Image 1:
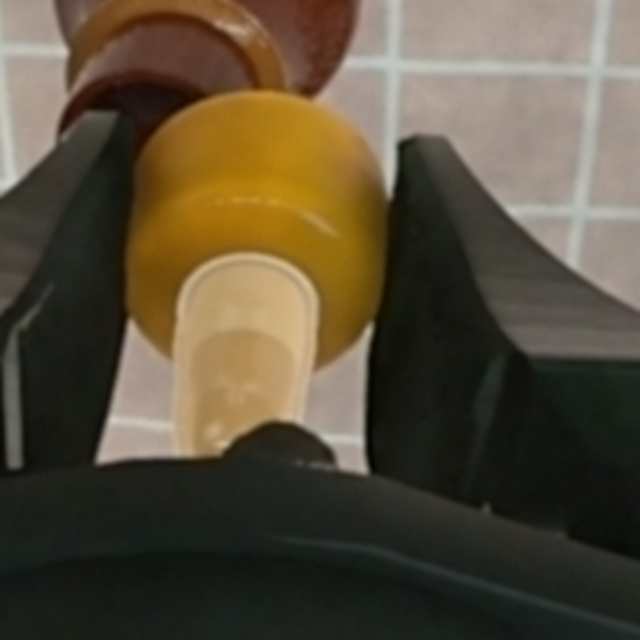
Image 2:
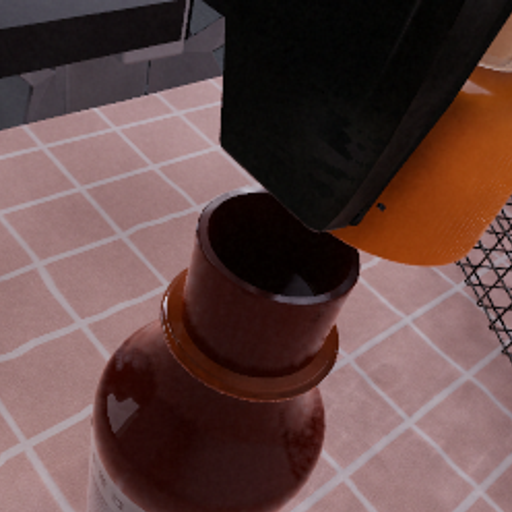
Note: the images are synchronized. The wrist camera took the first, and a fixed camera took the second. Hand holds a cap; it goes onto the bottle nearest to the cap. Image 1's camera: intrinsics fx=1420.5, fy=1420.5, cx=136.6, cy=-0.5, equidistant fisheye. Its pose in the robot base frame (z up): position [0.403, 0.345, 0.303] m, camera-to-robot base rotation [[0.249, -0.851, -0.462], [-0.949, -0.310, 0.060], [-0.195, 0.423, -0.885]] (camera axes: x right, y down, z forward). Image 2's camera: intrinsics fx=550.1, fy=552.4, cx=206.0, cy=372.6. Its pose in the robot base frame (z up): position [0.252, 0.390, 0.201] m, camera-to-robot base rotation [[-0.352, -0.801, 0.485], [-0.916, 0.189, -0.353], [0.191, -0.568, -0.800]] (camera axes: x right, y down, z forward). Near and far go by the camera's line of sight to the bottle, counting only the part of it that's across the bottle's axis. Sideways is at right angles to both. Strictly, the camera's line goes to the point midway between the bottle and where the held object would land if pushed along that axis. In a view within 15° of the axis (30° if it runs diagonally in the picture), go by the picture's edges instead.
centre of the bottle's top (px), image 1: (147, 154)
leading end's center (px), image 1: (259, 201)
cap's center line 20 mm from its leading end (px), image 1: (252, 300)
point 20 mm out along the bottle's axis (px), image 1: (115, 242)
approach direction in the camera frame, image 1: [0.19, -0.42, 0.88]
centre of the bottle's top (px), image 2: (281, 241)
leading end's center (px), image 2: (374, 193)
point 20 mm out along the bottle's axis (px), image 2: (332, 110)
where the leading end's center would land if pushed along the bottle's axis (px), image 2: (359, 221)
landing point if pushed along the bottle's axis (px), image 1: (264, 178)
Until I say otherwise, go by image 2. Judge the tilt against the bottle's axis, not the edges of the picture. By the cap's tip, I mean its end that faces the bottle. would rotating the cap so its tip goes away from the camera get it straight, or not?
yes
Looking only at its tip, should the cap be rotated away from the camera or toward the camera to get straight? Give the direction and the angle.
Away from the camera, 4°
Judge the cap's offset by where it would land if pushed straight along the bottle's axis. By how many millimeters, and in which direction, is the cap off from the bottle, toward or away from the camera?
12.0 mm away from the camera
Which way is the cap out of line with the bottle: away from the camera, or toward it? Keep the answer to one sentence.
It is out of line away from the camera.
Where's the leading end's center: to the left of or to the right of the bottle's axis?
right
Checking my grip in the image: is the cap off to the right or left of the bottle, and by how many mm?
Right, 9.5 mm
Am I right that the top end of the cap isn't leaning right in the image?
No
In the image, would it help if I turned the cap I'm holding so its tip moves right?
Yes
